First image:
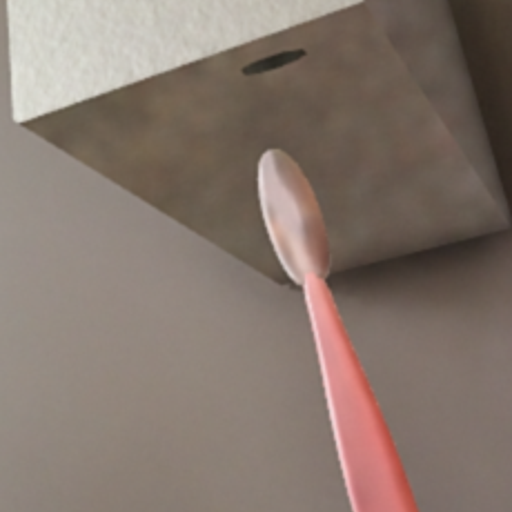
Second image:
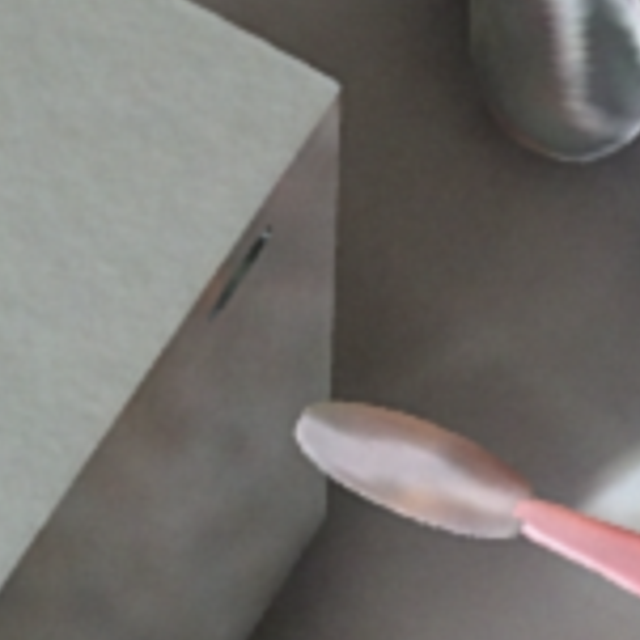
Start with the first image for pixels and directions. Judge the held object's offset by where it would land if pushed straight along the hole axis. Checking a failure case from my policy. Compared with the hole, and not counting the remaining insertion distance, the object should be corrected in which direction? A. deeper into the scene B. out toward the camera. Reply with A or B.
B

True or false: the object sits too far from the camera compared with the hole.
True

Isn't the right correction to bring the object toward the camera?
Yes

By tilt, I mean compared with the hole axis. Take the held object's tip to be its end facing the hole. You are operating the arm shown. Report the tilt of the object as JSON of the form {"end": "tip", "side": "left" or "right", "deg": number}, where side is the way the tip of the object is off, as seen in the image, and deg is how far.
{"end": "tip", "side": "left", "deg": 7}

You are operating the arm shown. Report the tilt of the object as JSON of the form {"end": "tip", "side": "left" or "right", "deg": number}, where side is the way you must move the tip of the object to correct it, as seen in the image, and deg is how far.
{"end": "tip", "side": "right", "deg": 7}

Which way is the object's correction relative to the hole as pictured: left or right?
Right
